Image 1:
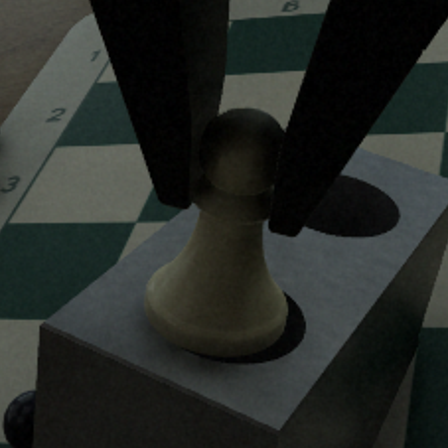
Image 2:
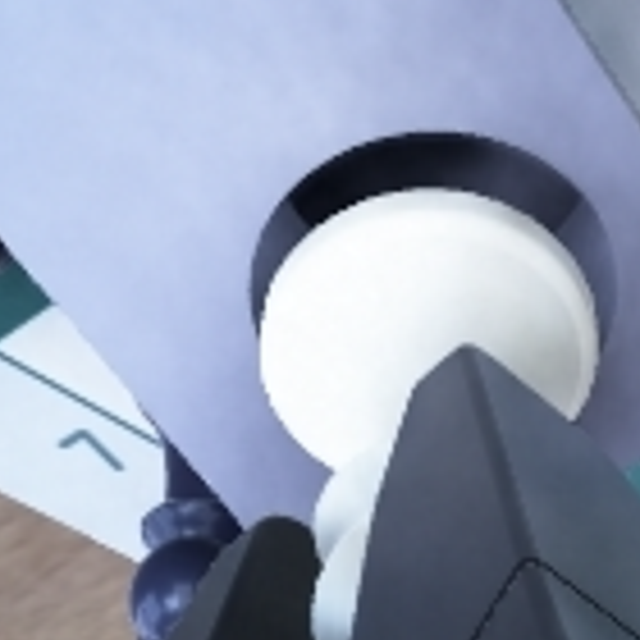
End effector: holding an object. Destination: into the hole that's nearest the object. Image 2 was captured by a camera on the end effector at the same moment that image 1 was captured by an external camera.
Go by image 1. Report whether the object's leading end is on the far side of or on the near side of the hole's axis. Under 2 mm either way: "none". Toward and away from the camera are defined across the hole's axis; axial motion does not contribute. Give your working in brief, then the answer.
Image 1: leading end at (214, 315), hole at (228, 314)
Image 2: leading end at (430, 325), hole at (435, 292)
Let g be the gap along the axis, d the offset away from image 1's camera, and s the offset to the right in image 1
s ≈ -2.1 mm
In image 1 it looks -0.6 mm out along the axis: 0.81 g + 0.58 d = -0.6
In image 2 it looks 2.0 mm out along the axis: 0.54 g - 0.5 d - 0.68 s = 2.0
Solving: g = 0.0 mm, d = -1.1 mm
Answer: none

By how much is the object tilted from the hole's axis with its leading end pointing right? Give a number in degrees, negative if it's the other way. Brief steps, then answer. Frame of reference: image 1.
Leading end at (214, 315)
30 mm back along its center line: (247, 128)
If it were straight, that would be at (246, 128)
The difference has a component of 1.2 px right
At about 7.79 px/mm, that's 1.2 / 7.79 = 0.2 mm
Its back end leans asin(0.2 / 30) = 0° that way
Answer: 0

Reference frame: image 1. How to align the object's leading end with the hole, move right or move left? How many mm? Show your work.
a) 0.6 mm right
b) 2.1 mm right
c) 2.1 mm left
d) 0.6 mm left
Leading end at (214, 315), hole at (228, 314)
Gap along the axis ≈ 0.1 mm
Pushed straight in, it lands at (214, 316)
Its miss has a component of 14.2 px left
Scale that way ≈ 6.92 px/mm
Offset = 14.2 / 6.92 = 2.1 mm
Answer: b

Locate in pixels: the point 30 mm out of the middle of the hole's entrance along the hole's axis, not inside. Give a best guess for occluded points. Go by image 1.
(262, 128)

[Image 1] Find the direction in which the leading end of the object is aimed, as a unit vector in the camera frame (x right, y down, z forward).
[-0.13, 0.83, 0.54]

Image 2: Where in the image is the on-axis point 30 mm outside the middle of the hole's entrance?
(433, 622)

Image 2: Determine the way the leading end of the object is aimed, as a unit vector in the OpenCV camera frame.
[-0.08, -0.44, 0.90]

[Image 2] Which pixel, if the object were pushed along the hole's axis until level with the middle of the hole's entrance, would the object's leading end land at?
(430, 324)
